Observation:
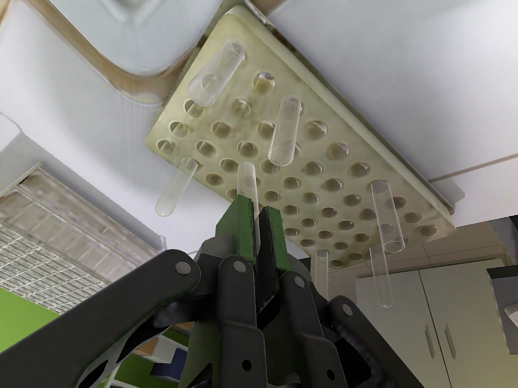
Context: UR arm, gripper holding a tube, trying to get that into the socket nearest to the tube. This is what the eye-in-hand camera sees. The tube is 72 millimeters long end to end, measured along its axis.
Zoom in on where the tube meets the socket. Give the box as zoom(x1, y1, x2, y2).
zoom(190, 130, 300, 240)
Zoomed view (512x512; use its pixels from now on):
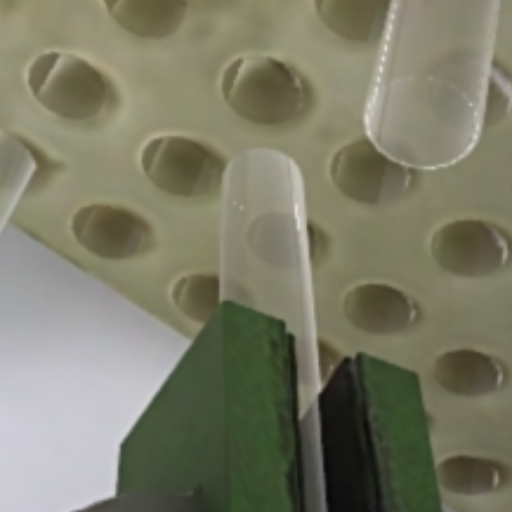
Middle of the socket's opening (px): (261, 91)
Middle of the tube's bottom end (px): (261, 181)
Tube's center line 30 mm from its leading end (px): (266, 312)
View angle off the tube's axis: 32°
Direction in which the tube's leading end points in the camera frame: [-0.06, -0.60, 0.80]
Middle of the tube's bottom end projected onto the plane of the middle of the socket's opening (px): (284, 115)
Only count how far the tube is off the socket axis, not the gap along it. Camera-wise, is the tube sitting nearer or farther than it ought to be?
farther
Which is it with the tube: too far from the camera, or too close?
Too far from the camera, 3 mm.
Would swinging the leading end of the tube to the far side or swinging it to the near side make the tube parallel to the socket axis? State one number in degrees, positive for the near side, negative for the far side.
12
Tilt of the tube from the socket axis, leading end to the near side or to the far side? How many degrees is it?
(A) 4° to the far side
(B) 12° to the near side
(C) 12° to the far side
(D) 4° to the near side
C
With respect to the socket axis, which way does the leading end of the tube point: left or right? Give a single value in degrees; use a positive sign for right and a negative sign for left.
-10
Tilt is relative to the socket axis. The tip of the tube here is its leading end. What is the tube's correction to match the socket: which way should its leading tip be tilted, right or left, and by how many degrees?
Right, 10 degrees
